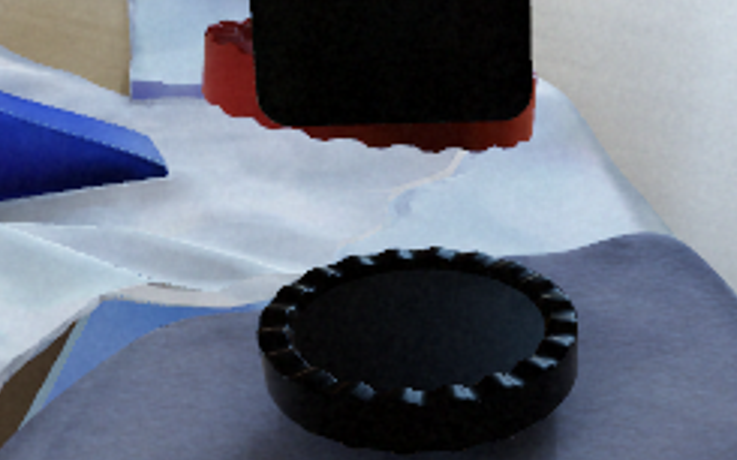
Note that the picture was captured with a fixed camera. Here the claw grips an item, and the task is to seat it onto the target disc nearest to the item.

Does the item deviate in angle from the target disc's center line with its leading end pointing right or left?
Left

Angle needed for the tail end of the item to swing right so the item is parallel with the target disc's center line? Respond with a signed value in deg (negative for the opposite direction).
-8

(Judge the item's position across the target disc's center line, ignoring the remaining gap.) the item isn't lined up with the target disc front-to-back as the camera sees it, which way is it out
back, away from the camera

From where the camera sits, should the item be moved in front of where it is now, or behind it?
in front

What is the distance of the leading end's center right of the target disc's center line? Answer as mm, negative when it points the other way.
-4.1

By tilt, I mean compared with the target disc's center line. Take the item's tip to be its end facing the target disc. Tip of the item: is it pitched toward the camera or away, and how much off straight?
Toward, 9°
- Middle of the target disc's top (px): (420, 313)
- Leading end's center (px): (372, 113)
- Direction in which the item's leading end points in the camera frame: [-0.16, 0.95, 0.26]
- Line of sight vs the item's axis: 79 degrees
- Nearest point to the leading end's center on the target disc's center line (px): (417, 133)
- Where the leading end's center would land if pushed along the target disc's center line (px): (377, 288)
